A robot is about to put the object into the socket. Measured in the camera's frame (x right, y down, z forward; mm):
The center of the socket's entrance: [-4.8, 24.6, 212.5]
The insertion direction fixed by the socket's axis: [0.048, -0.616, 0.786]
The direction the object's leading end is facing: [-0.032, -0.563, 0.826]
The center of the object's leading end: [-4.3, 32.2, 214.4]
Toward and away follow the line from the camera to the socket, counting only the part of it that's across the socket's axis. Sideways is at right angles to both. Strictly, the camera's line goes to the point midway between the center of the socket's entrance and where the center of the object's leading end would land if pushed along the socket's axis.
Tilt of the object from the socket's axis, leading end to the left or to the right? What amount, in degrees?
4 degrees left
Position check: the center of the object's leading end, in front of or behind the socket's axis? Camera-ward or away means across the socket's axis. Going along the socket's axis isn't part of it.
behind
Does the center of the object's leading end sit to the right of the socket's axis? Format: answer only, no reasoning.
yes
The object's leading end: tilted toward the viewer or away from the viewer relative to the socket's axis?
away
